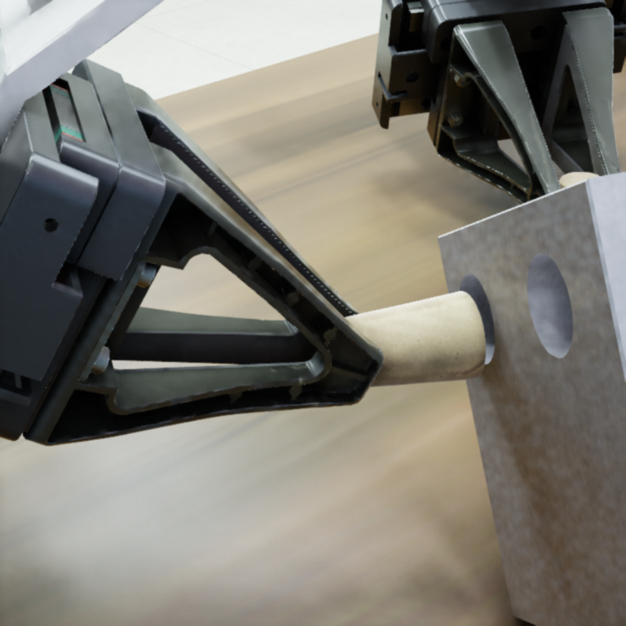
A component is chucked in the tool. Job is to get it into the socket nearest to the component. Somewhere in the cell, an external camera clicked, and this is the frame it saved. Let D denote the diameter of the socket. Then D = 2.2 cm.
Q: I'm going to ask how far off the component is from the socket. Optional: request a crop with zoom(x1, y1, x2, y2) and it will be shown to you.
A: zoom(320, 250, 540, 470)
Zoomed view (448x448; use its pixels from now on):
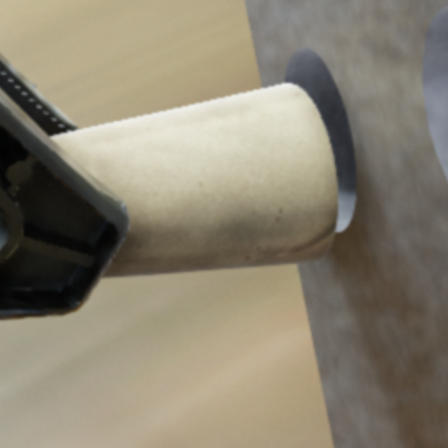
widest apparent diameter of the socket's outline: 187 px
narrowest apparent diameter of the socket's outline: 64 px
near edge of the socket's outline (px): (351, 133)
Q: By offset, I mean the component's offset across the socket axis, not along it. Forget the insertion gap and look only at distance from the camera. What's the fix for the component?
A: Move it away from the camera.
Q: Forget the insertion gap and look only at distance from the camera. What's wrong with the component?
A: Too close to the camera.
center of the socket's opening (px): (319, 140)
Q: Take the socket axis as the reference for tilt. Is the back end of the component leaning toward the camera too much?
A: Yes
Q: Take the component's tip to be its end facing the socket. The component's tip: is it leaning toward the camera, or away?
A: away
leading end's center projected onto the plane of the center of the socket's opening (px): (330, 166)
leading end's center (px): (301, 172)
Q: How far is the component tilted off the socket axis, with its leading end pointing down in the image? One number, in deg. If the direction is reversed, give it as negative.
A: 3
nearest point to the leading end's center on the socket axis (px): (290, 145)
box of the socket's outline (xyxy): [283, 47, 356, 231]
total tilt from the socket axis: 4°
